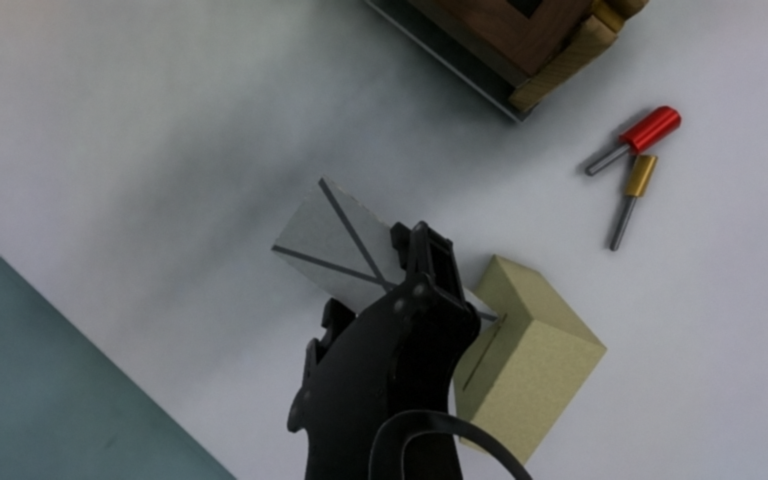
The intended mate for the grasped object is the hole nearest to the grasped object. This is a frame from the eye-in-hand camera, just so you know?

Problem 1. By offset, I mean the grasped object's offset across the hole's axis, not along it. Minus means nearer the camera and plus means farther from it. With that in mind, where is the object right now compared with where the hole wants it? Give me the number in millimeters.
+4.9 mm
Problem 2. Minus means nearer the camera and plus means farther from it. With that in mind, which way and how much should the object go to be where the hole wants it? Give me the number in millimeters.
-4.9 mm
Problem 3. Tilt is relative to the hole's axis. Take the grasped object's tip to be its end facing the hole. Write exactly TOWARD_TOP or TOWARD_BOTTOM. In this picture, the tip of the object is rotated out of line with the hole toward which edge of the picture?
TOWARD_BOTTOM
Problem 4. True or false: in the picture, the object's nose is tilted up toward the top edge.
False
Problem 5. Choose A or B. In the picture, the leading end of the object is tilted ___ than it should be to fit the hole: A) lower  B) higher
A
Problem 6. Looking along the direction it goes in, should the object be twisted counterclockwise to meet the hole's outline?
Yes.
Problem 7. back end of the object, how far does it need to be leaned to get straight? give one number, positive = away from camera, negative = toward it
+12°
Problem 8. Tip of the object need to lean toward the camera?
Yes
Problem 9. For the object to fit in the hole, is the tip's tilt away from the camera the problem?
Yes
